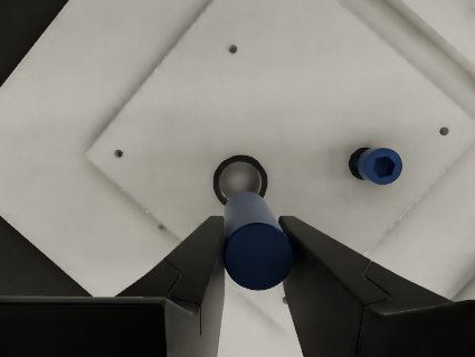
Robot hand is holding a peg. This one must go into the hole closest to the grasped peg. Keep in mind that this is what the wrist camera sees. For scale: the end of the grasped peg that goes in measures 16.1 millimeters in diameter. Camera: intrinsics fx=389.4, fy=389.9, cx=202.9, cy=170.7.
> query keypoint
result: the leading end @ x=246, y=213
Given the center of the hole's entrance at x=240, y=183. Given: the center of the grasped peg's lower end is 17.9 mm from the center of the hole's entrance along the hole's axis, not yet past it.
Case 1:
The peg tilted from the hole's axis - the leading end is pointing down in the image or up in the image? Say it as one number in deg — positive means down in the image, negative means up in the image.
-1
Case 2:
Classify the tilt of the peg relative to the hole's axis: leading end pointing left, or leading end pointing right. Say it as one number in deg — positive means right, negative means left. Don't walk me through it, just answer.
0
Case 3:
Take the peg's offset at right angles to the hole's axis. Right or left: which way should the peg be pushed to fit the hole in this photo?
It should be pushed to the left.
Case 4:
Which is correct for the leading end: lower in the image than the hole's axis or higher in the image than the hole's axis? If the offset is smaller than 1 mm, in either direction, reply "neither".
lower
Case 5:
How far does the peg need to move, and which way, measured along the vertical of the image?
9.1 mm toward the top
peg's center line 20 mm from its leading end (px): x=249, y=226
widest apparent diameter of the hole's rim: 43 px
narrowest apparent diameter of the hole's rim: 42 px
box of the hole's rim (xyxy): [218, 161, 261, 204]
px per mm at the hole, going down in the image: 2.5
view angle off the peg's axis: 12 degrees
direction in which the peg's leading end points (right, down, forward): [0.06, -0.09, 0.99]
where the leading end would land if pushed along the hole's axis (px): x=244, y=205
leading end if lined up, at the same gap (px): x=242, y=188
